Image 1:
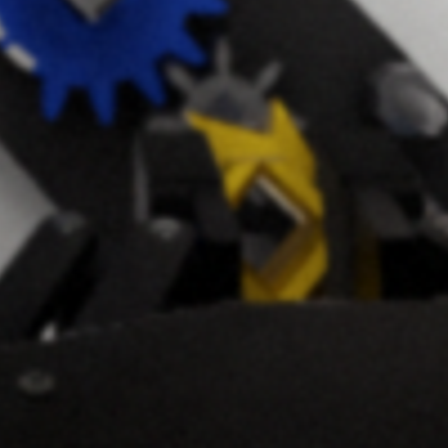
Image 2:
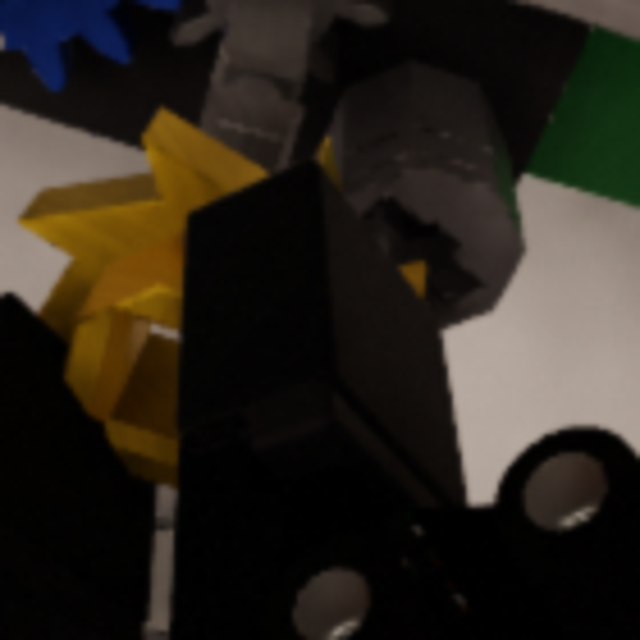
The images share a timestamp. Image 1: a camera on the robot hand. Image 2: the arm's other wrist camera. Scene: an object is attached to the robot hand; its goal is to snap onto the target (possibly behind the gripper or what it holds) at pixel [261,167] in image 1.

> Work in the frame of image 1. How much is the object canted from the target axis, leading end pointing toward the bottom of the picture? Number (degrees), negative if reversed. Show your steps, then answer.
Leading end at [250, 222]
10 mm back along its center line: [262, 228]
If it were straight, that would be at [263, 241]
The difference has a component of 13.0 px toward the top of the picture
At about 8.65 px/mm, that's 13.0 / 8.65 = 1.5 mm
Its rear end leans asin(1.5 / 10) = 9° that way, so its leading end points toward the bottom of the picture
So: 9
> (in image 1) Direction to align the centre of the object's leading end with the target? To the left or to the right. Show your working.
Leading end at [250, 222], target at [261, 167]
Gap along the axis ≈ 10.5 mm
Pushed straight on, it lands at [238, 205]
Its miss has a component of 23.9 px to the left
Scale that way ≈ 7.24 px/mm
Offset = 23.9 / 7.24 = 3.3 mm
So: Right
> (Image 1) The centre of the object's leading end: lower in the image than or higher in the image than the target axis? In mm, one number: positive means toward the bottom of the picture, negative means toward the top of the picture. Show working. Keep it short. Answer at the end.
Leading end at [250, 222], target at [261, 167]
Gap along the axis ≈ 10.5 mm
Pushed straight on, it lands at [238, 205]
Its miss has a component of 37.5 px toward the bottom of the picture
Scale that way ≈ 7.76 px/mm
Offset = 37.5 / 7.76 = 4.8 mm
So: 4.8
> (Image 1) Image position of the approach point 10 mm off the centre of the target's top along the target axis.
[273, 182]
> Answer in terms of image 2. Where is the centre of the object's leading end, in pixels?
[220, 295]
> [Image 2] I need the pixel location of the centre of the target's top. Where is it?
[240, 159]
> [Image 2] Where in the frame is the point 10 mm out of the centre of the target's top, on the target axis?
[227, 229]
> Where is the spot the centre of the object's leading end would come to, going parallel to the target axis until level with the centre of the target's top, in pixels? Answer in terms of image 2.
[235, 218]
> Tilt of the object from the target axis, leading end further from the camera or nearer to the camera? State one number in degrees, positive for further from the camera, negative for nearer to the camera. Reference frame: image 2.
7
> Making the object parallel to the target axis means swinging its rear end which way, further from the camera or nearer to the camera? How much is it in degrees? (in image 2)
7° further
